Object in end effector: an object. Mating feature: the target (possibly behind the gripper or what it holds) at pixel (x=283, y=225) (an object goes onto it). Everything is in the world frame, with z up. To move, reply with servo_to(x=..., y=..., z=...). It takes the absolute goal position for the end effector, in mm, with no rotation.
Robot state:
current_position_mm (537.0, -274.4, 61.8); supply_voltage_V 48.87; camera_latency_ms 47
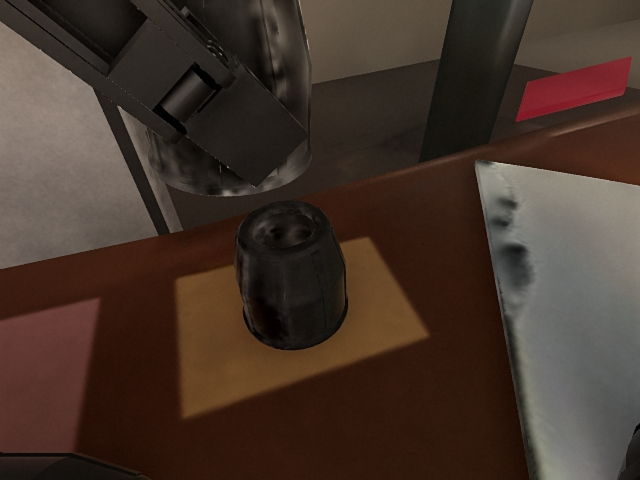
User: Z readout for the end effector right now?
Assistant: 61.8

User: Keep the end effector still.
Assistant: servo_to(x=537.0, y=-274.4, z=61.8)

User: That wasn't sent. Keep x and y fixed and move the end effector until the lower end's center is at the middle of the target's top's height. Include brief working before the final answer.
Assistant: Now at (537.0, -274.4, 61.8)
Move by (0.0, 0.0, -32.7)
x: 537.0 + 0.0 = 537.0
y: -274.4 + 0.0 = -274.4
z: 61.8 - 32.7 = 29.1
Final answer: servo_to(x=537.0, y=-274.4, z=29.1)

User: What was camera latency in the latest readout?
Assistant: 47 ms
